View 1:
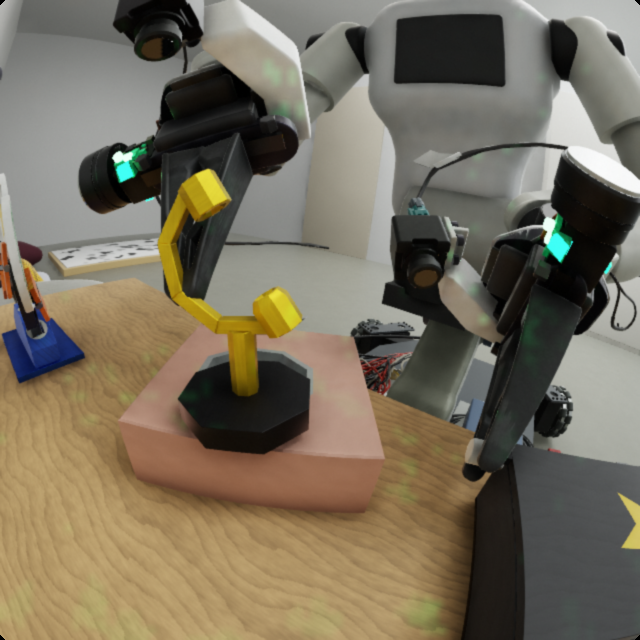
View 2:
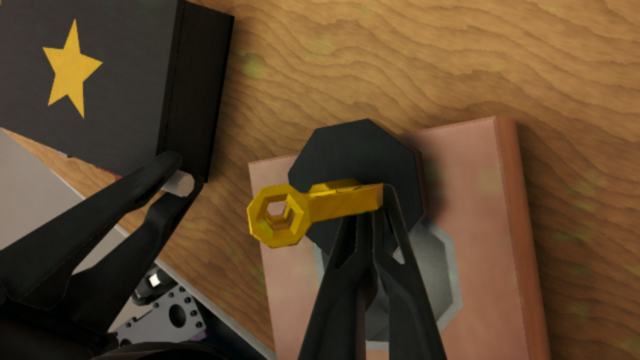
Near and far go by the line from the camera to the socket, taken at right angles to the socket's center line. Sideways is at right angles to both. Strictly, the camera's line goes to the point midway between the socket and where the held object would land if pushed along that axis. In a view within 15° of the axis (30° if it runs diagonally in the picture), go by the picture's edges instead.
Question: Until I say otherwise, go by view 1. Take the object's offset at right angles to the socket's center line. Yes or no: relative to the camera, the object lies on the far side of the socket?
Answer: No

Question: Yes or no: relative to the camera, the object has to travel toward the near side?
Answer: No

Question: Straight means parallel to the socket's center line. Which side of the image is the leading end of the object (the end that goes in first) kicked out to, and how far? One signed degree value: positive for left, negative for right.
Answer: -5°

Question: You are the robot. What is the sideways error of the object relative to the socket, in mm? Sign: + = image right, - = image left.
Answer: -3.0 mm

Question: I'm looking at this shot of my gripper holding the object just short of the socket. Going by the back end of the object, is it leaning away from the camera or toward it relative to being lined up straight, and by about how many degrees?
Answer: Away from the camera, 2°

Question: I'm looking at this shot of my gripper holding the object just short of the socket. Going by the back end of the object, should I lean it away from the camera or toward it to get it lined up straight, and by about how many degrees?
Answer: Toward the camera, 2°

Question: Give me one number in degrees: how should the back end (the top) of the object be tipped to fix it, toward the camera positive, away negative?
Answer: +2°
